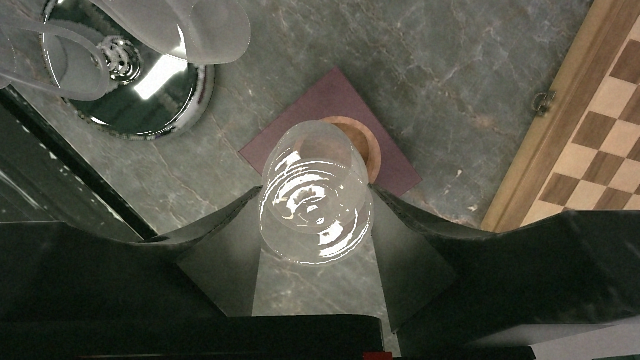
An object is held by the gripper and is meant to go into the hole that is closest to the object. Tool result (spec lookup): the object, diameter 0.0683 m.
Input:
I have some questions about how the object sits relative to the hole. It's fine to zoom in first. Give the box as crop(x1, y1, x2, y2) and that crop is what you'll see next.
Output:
crop(210, 80, 400, 270)
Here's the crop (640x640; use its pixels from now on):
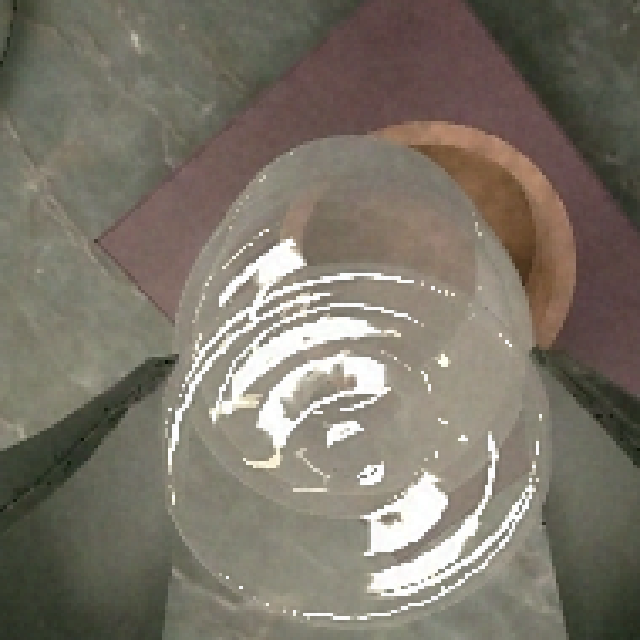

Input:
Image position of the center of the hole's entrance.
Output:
(425, 274)

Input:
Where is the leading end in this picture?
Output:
(353, 269)

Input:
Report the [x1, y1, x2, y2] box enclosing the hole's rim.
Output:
[296, 144, 554, 393]

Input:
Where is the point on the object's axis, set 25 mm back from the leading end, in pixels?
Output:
(353, 295)

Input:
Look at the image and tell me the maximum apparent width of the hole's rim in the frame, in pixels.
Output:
260 px

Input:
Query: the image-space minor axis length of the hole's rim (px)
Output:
248 px

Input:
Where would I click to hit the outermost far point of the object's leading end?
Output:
(366, 393)

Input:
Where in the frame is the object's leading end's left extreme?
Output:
(221, 282)

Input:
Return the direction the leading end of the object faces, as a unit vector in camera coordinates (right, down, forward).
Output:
[-0.02, -0.31, 0.95]

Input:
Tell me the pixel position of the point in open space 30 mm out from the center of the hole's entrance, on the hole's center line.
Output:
(433, 309)

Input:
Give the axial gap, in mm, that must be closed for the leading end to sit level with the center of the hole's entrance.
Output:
Hard to tell from this far: about 1 to 27 mm. A closer look would help.

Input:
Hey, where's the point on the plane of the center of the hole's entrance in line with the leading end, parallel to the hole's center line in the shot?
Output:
(354, 259)

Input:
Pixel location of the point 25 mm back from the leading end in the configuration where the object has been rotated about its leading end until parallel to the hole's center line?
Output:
(352, 298)

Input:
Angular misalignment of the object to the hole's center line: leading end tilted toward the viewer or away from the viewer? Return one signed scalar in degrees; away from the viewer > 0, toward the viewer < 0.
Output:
1

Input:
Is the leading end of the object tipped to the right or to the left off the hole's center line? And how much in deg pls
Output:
Left, 1°

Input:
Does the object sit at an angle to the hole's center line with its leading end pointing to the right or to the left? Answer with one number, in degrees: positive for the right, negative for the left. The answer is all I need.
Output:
-1

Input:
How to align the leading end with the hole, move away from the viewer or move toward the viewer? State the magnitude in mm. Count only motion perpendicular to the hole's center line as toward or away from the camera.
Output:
Away, 6 mm

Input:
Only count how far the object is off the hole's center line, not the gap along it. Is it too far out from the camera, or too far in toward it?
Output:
Too far in toward the camera, 6 mm.
